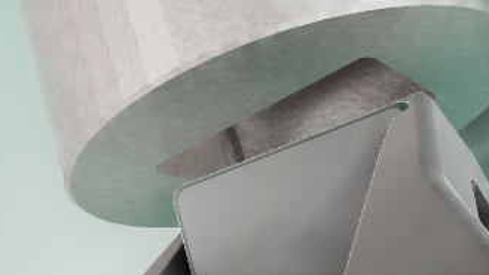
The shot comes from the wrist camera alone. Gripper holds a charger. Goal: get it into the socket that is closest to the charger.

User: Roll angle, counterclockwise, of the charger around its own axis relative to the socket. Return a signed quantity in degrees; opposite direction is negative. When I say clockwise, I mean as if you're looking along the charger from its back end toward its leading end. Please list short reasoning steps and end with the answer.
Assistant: Across its leading end, its midline runs from (202, 205) to (426, 119)
Matched to the socket, that would run from (212, 208) to (420, 114)
So it's rolled about 10° clockwise
Answer: -10
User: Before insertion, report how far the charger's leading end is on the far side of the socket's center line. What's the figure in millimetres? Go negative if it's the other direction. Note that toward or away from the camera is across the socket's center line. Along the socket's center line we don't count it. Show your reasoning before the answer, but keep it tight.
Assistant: Leading end at (311, 163), socket at (299, 133)
Gap along the axis ≈ 5.7 mm
Pushed straight in, it lands at (299, 126)
Its miss has a component of 6.6 px to the near side
Scale that way ≈ 2.56 px/mm
Offset = 6.6 / 2.56 = 2.6 mm
Answer: -2.6
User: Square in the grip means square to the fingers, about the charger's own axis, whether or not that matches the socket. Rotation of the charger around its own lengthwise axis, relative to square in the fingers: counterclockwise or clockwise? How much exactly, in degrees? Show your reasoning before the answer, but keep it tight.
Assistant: Across its leading end, its midline runs from (202, 205) to (426, 119)
Square in the fingers, that would run from (212, 208) to (420, 114)
So it's rolled about 10° clockwise
Answer: Clockwise, 10 degrees
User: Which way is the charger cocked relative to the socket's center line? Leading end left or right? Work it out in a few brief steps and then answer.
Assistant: Leading end at (311, 163)
10 mm back along its center line: (332, 231)
If it were straight, that would be at (334, 231)
The difference has a component of 2.5 px left
At about 7.53 px/mm, that's 2.5 / 7.53 = 0.3 mm
Its back end leans asin(0.3 / 10) = 2° that way, so its leading end points right
Answer: Right
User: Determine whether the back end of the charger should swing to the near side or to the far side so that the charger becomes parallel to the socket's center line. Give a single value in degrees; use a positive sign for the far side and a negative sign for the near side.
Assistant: 0
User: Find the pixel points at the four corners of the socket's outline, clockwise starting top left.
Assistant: (149, 169), (368, 53), (441, 98), (245, 195)
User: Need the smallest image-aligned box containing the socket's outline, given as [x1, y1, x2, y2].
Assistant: [149, 53, 441, 195]
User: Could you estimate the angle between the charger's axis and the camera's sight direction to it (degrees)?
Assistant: 72 degrees
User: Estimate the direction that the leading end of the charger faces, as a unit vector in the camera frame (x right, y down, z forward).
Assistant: [-0.27, -0.91, 0.32]
